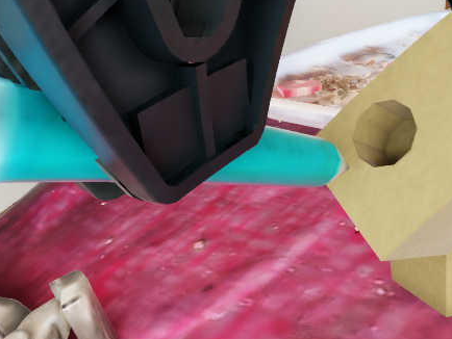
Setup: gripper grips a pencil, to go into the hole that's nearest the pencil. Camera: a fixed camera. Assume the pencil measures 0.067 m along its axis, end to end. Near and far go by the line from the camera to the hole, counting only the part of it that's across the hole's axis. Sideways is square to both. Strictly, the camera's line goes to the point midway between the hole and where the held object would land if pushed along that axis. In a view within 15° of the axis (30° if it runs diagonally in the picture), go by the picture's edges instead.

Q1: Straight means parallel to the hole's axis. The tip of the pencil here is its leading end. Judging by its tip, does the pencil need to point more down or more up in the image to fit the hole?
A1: down
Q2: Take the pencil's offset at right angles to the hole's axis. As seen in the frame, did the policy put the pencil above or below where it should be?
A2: Below
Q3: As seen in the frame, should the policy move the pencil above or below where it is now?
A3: Above
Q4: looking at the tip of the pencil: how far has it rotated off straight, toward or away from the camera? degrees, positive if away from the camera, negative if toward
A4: +2°
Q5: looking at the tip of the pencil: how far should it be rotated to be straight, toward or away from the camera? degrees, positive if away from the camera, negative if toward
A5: -2°
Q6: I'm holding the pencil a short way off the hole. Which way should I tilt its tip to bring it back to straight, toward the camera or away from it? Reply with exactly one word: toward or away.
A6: toward
